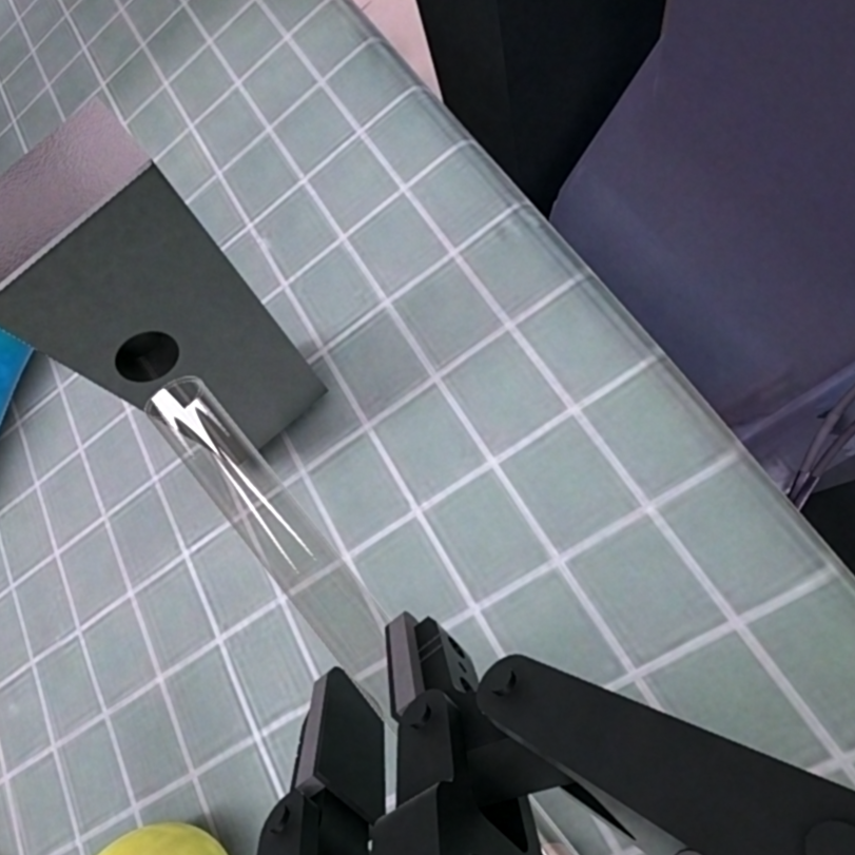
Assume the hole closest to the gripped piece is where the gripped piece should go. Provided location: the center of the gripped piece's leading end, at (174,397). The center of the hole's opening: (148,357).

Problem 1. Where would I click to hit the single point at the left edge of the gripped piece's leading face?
(145,415)
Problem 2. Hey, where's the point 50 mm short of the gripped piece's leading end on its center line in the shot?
(274,525)
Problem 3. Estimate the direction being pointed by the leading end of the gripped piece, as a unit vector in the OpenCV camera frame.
[-0.63, -0.77, 0.10]
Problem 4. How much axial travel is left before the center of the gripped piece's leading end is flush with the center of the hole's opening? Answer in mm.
22.5 mm
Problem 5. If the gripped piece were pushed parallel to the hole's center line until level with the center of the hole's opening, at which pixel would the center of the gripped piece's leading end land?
(142,351)
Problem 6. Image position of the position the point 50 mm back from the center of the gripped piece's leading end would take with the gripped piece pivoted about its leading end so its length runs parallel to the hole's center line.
(257,520)
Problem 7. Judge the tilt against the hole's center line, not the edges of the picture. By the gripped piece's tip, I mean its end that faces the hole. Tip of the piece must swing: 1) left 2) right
2
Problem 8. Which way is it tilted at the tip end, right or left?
left
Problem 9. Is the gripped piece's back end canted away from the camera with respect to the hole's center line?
yes
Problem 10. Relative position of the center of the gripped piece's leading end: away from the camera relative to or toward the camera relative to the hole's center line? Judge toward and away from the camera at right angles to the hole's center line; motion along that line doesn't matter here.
toward
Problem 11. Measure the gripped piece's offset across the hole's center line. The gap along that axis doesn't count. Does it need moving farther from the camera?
Yes.
